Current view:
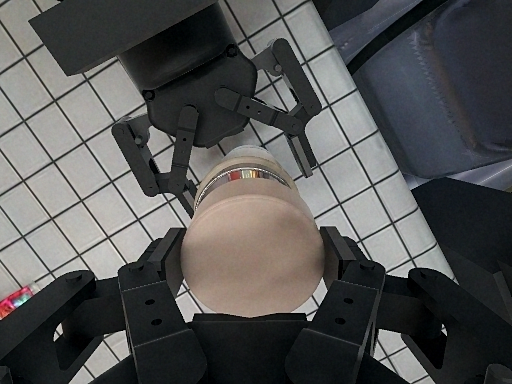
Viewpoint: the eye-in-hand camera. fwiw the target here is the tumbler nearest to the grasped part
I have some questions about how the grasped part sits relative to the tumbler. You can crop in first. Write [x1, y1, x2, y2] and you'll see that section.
[120, 80, 380, 340]
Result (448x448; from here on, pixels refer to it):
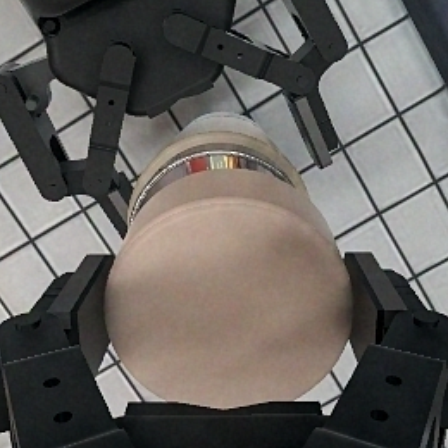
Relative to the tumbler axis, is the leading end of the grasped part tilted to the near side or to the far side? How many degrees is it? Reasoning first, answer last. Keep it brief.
If it were straight, the grasped part would be seen about 19° from end-on
It's seen about 28° from end-on
Its rear end leans 28 - 19 = 9° to the far side, so its leading end points to the near side
Answer: near side, 9°
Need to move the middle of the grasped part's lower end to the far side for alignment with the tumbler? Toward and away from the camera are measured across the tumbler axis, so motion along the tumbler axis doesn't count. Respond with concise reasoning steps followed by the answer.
Leading end at (229, 270), tumbler at (219, 241)
Gap along the axis ≈ 7.8 mm
Pushed straight on, it lands at (229, 262)
Its miss has a component of 21.2 px to the far side
Scale that way ≈ 3.14 px/mm
Offset = 21.2 / 3.14 = 6.8 mm
Answer: no
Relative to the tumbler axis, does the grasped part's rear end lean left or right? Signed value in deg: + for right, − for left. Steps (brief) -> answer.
Leading end at (229, 270)
20 mm back along its center line: (229, 306)
If it were straight, that would be at (230, 295)
The difference has a component of 0.8 px left
At about 3.85 px/mm, that's 0.8 / 3.85 = 0.2 mm
Its rear end leans asin(0.2 / 20) = 1° that way, so its leading end points right
Answer: -1
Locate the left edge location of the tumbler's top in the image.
(126, 239)
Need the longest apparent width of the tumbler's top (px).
185 px
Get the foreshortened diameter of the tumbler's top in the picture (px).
177 px
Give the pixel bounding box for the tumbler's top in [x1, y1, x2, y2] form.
[127, 148, 312, 327]
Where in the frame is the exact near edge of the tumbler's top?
(220, 148)
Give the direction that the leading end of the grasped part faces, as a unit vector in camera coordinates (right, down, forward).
[0.00, -0.34, 0.94]
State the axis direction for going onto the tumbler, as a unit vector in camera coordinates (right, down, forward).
[-0.01, -0.19, 0.98]
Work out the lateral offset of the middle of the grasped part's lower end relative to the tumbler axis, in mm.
7.5 mm
